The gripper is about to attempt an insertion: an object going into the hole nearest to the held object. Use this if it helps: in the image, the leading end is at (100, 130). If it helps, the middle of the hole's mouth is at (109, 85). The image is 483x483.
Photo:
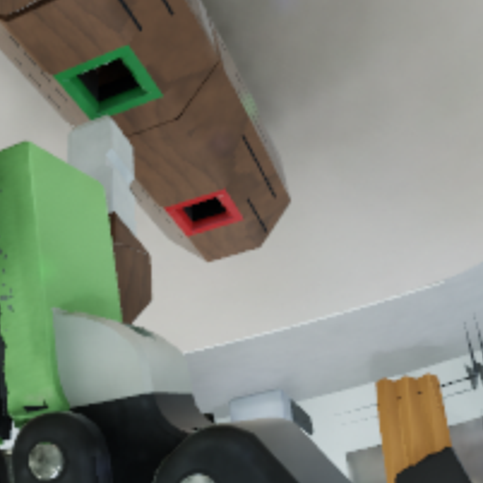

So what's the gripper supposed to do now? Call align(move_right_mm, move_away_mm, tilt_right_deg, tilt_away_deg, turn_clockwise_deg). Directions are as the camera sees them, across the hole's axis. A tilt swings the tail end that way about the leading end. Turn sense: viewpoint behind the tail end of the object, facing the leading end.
align(2.9, -4.9, 2, 5, 0)
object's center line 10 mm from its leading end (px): (100, 160)
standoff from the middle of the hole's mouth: 10.5 mm
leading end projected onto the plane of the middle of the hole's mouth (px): (98, 99)
